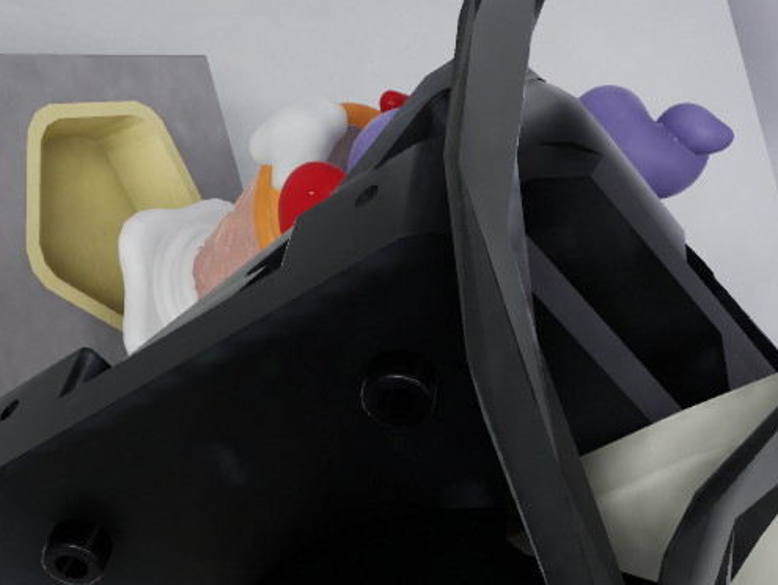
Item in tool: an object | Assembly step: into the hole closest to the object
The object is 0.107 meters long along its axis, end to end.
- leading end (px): [201, 303]
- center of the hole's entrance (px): [121, 213]
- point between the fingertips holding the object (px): [536, 140]
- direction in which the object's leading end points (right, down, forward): [-0.74, 0.38, 0.56]
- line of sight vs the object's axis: 44°
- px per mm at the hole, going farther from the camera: 3.7
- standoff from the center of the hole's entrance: 8.8 mm
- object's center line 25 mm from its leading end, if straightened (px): [302, 271]
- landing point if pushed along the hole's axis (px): [167, 313]
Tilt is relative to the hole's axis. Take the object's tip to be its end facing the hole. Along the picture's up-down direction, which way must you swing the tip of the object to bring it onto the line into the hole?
Upward
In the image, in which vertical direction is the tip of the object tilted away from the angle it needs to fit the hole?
Down
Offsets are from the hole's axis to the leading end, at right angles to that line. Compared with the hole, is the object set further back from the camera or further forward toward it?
Further back
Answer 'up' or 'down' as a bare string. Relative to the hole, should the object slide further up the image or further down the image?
up
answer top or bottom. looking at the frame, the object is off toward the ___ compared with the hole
bottom
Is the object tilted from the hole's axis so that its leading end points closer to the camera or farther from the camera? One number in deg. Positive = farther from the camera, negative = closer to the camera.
+4
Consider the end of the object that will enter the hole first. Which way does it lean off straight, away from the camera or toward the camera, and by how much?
Away from the camera, 4°
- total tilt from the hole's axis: 7°
